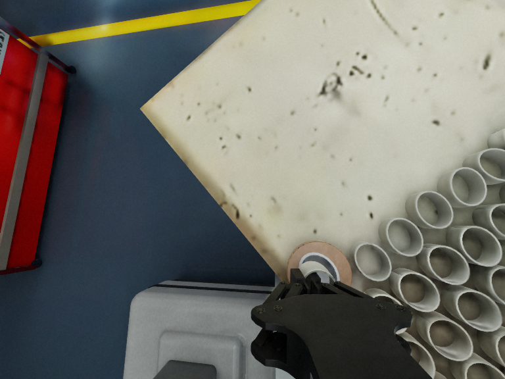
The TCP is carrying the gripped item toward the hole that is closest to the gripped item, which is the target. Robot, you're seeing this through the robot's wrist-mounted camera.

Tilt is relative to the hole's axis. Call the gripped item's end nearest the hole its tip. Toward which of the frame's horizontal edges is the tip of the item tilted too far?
Toward the top edge

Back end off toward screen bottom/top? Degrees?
Toward screen bottom, 15°

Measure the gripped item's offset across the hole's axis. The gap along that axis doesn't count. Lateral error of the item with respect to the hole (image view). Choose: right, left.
Left

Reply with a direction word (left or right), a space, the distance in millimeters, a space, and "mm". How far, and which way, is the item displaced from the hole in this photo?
left 4.9 mm

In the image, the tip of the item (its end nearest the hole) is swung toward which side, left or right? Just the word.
left

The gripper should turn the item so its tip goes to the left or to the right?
So the tip goes to the right.

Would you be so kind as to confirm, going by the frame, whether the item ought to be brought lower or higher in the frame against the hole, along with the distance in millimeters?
Higher, 2.8 mm

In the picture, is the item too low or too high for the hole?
It's too low in the picture.

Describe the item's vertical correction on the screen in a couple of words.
Move it up
